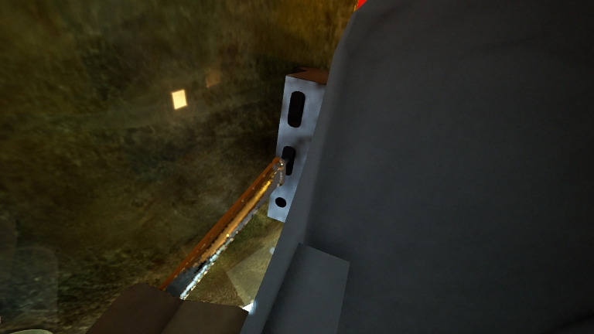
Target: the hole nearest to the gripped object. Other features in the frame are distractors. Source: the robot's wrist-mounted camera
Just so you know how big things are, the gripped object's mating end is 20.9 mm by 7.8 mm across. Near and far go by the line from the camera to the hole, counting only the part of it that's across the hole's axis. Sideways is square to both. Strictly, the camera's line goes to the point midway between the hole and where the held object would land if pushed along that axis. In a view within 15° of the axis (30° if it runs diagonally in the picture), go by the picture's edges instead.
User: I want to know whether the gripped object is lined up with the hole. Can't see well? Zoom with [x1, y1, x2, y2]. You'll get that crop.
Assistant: [180, 120, 350, 290]
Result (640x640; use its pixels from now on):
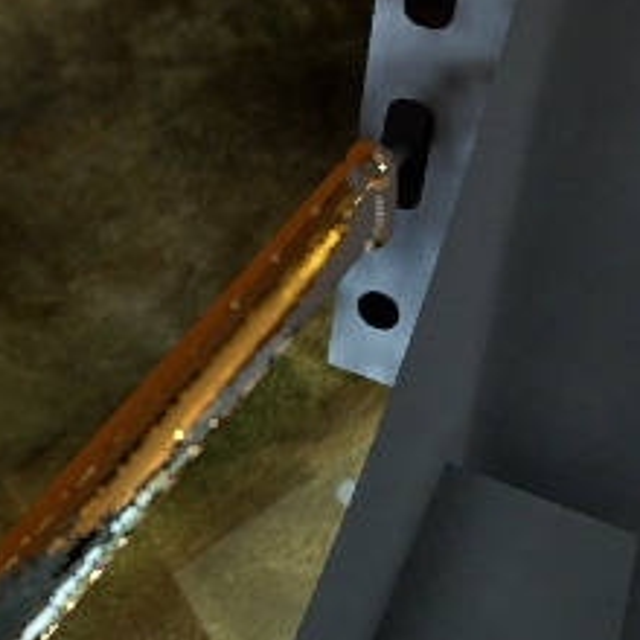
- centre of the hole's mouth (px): (403, 155)
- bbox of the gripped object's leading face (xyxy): [360, 139, 400, 226]
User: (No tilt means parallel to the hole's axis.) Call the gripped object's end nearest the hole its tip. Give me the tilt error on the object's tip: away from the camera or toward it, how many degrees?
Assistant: Toward the camera, 14°
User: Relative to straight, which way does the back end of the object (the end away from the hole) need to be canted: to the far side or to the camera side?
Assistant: Camera side
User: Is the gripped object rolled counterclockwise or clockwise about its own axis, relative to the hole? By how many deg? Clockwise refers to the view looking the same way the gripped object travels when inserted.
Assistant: 2° counterclockwise
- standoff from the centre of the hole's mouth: 12.5 mm
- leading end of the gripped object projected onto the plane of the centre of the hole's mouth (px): (405, 155)
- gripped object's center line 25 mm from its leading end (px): (300, 277)
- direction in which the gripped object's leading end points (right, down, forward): [0.43, -0.55, 0.72]
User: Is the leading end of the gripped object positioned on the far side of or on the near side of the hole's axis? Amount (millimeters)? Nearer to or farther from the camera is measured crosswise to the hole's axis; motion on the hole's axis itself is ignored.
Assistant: 0.3 mm to the near side
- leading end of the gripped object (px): (380, 183)
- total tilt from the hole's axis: 14°
